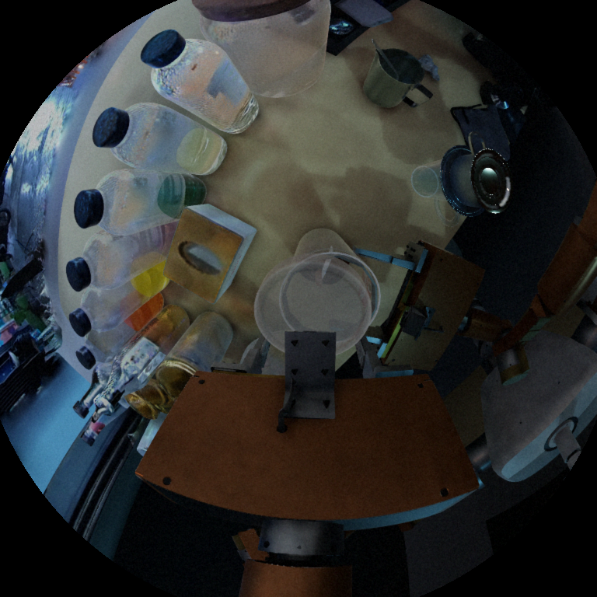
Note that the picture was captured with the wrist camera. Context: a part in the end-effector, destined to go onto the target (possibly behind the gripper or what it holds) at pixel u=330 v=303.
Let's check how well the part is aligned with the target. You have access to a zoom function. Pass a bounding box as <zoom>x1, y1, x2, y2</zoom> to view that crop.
<zoom>180, 170, 440, 430</zoom>
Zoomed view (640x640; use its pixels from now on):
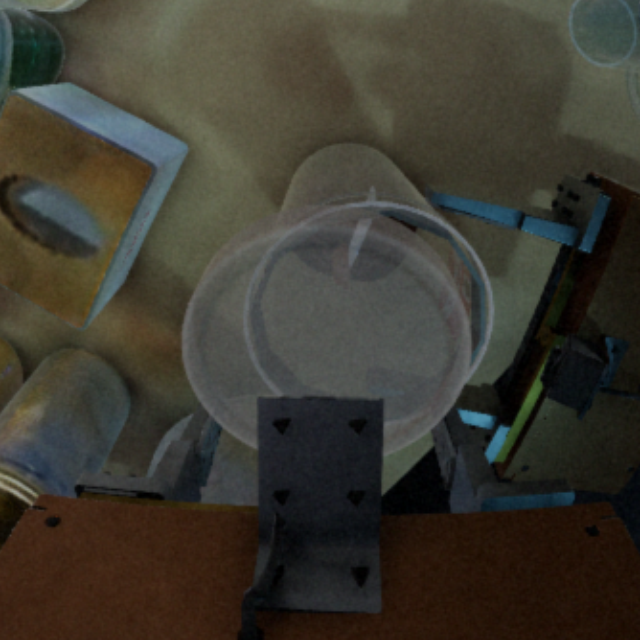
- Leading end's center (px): [327, 335]
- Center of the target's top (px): [371, 328]
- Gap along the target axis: 8.3 mm
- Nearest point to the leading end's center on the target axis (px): [373, 338]
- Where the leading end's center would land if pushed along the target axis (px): [326, 325]

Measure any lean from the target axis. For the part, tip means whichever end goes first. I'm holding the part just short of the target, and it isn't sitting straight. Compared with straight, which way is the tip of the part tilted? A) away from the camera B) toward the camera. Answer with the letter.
B

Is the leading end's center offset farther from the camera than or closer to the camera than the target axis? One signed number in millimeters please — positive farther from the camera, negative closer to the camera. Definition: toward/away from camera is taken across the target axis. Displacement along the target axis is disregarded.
-3.1

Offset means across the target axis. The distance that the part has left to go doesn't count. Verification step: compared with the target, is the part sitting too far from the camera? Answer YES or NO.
NO
